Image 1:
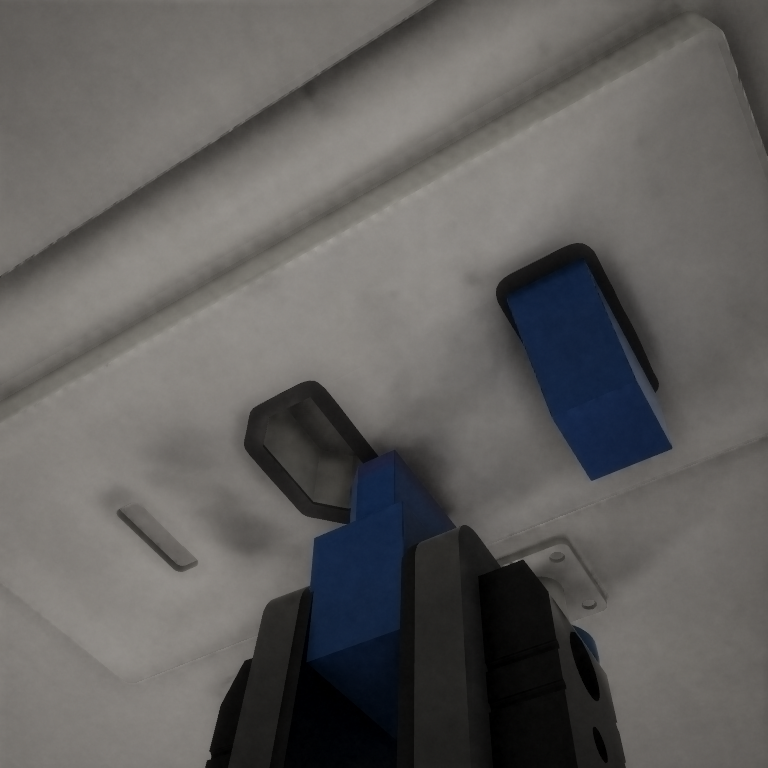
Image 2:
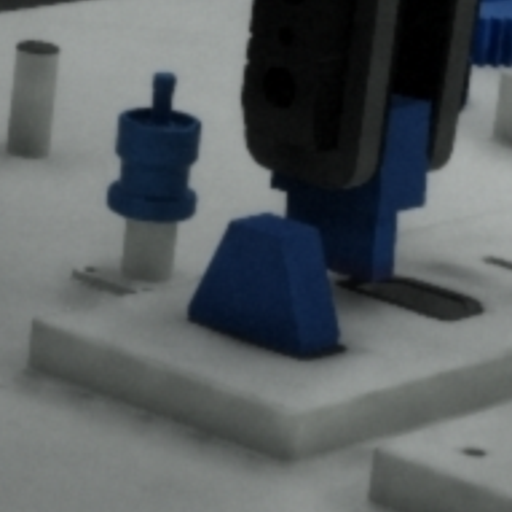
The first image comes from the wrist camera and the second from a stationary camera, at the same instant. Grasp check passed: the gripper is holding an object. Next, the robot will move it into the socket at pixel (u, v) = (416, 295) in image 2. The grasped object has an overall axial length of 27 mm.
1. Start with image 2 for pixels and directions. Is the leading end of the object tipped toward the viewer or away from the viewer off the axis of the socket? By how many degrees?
toward, 3°
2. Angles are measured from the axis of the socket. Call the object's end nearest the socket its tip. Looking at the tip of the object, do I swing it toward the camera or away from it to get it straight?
Away
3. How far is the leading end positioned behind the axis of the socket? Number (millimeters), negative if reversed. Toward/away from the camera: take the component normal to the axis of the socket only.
-0.4
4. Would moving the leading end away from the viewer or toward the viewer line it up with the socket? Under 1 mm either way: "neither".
neither
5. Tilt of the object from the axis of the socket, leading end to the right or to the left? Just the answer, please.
right
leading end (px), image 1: (403, 504)
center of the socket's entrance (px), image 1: (319, 462)
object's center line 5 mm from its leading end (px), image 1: (404, 533)
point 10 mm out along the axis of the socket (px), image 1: (311, 515)
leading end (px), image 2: (342, 267)
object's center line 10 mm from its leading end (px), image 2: (347, 204)
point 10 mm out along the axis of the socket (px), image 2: (423, 233)
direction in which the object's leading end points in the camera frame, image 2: [-0.08, 0.98, 0.20]
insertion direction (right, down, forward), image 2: [-0.12, 0.96, 0.25]
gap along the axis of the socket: 3.1 mm
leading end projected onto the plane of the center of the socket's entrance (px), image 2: (339, 286)
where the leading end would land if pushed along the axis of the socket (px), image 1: (403, 487)
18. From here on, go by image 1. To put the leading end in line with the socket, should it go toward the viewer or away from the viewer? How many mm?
toward, 3.5 mm
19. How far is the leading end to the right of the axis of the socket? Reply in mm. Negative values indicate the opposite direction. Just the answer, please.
11.4
